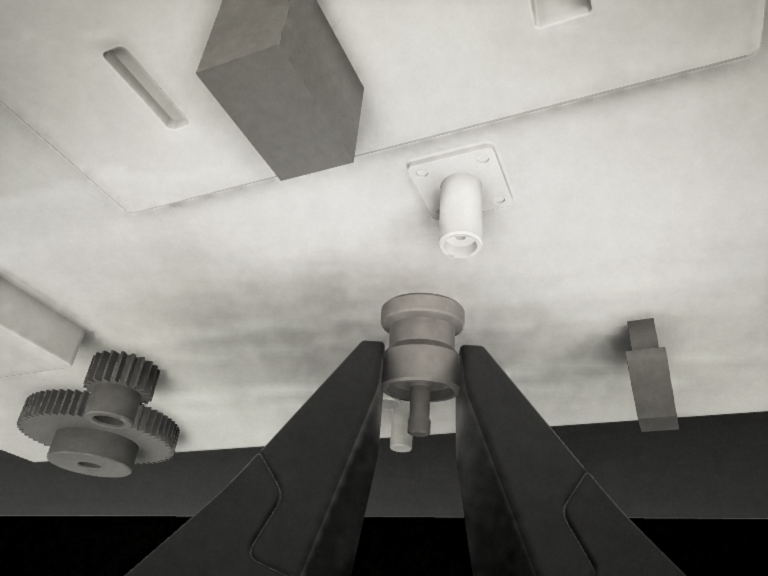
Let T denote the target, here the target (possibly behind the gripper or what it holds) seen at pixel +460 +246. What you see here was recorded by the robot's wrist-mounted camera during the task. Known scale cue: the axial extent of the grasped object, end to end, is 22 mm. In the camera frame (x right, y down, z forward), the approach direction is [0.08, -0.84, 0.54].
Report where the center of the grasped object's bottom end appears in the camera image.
(422, 309)
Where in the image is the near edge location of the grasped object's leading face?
(422, 291)
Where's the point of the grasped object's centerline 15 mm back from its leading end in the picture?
(420, 391)
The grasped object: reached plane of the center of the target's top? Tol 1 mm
No
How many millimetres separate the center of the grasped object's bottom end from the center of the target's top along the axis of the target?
14.4 mm
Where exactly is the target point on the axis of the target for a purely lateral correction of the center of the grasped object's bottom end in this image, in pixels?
(459, 311)
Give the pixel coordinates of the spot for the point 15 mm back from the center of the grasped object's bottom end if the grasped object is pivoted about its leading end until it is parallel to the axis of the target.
(419, 387)
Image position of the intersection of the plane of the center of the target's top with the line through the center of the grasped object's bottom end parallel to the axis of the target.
(426, 244)
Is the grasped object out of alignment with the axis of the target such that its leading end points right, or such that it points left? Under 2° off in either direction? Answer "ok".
ok
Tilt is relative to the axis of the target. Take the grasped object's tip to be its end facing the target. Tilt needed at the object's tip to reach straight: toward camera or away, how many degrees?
Away, 7°
